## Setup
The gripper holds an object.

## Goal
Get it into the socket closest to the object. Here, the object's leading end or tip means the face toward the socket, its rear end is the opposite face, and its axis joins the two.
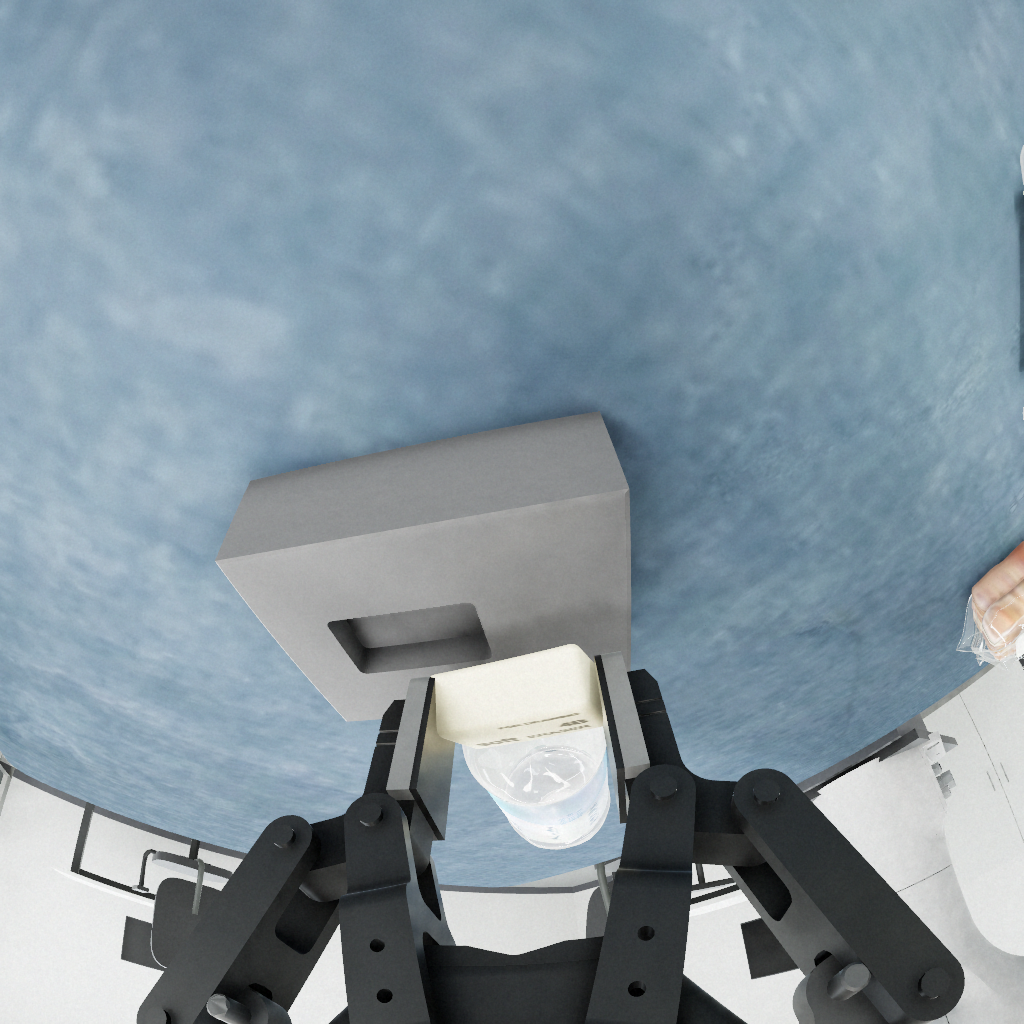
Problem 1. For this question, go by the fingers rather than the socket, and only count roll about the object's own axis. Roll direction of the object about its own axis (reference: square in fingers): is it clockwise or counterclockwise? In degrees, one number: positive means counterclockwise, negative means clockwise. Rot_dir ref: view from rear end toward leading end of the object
14
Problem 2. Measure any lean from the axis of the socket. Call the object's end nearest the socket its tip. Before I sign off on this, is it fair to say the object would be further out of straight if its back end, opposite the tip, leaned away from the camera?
Yes
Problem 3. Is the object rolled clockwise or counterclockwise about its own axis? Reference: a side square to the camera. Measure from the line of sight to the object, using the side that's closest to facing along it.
counterclockwise
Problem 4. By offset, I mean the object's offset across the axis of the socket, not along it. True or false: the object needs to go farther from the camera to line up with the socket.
True
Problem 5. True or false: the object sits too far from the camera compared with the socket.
False
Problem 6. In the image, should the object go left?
Yes
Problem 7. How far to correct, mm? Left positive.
28.2 mm
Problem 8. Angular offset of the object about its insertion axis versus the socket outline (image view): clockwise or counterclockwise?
counterclockwise
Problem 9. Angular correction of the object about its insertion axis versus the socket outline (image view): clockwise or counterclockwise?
clockwise
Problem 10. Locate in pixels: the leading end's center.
[517, 672]
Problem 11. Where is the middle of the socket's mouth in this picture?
[411, 642]
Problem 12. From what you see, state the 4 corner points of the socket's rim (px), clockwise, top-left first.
[324, 622], [472, 601], [493, 658], [362, 674]
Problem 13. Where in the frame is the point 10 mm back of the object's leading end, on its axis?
[520, 709]
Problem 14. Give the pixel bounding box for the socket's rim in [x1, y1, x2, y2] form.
[324, 601, 493, 674]
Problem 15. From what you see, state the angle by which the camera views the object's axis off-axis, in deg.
71
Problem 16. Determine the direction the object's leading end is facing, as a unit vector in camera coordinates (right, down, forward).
[-0.09, -0.81, 0.59]
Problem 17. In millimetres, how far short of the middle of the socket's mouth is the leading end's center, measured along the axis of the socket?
13.7 mm
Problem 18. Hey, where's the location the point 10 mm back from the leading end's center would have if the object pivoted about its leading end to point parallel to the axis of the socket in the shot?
[520, 706]
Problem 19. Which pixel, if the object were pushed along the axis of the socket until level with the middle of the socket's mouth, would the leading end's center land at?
[513, 630]
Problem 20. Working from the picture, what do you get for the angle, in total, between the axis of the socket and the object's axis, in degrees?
12
